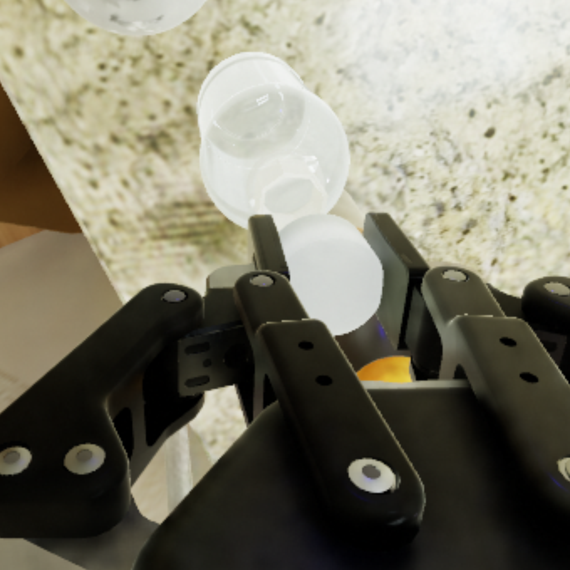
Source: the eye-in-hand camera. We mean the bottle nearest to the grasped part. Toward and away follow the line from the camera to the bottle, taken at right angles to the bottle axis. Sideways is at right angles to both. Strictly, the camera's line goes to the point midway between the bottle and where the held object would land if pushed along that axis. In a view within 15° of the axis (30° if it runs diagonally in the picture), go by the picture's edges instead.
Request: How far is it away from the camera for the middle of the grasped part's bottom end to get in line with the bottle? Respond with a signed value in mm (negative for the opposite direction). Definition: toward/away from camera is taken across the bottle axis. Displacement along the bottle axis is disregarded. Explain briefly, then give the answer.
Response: Leading end at [316, 261], bottle at [293, 205]
Gap along the axis ≈ 32.7 mm
Pushed straight on, it lands at [297, 216]
Its miss has a component of 12.2 px away from the camera
Scale that way ≈ 2.73 px/mm
Offset = 12.2 / 2.73 = 4.5 mm
Answer: -4.5
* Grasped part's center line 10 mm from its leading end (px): [324, 276]
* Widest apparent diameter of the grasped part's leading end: 103 px
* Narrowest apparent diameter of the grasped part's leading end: 92 px
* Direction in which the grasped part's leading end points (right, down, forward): [0.00, -0.34, 0.94]
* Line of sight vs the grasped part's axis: 25°
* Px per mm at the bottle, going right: 3.1
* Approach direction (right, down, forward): [-0.01, -0.41, 0.91]
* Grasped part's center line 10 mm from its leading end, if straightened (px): [324, 278]
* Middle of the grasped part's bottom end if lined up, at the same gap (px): [311, 248]
